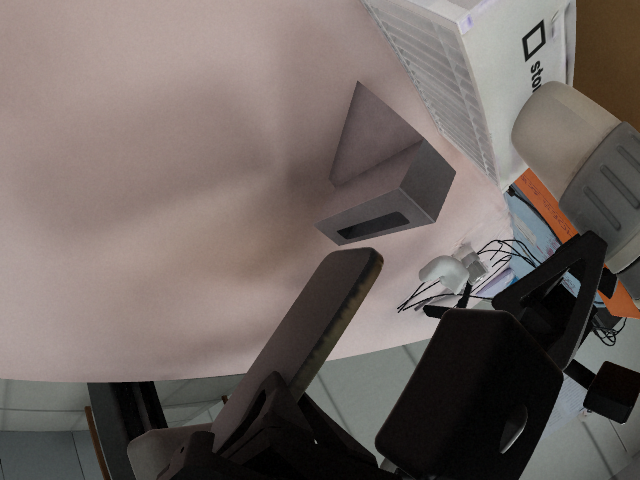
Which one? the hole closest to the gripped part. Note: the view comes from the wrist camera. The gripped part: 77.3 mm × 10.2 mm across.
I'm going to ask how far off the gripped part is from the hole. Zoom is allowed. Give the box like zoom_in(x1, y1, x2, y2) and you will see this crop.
zoom_in(240, 160, 500, 420)
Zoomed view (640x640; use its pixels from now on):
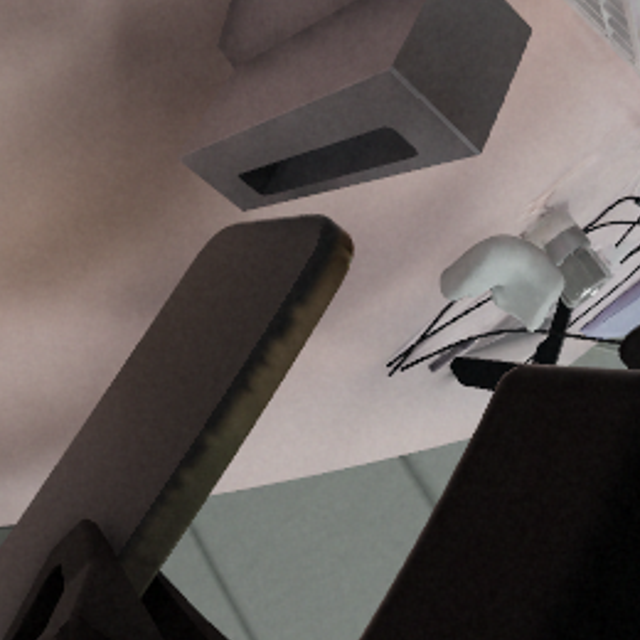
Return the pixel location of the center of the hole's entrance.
(316, 166)
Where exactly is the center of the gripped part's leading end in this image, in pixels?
(284, 226)
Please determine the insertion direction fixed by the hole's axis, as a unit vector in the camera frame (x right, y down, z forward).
[0.50, -0.79, 0.35]
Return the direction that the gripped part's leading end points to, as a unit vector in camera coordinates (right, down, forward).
[0.54, -0.80, 0.27]
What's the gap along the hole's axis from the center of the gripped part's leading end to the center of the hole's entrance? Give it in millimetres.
20.0 mm
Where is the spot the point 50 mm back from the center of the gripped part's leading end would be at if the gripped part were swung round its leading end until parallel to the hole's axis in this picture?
(191, 386)
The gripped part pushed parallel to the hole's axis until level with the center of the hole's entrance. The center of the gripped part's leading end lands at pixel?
(317, 168)
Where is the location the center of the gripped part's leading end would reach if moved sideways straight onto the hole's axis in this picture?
(283, 224)
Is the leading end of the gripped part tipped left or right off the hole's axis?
right
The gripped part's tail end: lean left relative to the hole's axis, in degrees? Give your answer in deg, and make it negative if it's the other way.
2
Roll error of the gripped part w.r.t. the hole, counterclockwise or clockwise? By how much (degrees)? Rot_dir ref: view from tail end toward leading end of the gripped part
counterclockwise, 2°
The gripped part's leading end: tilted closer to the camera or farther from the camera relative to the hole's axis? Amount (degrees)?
closer, 5°
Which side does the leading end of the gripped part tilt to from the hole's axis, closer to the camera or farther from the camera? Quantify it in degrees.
closer, 5°
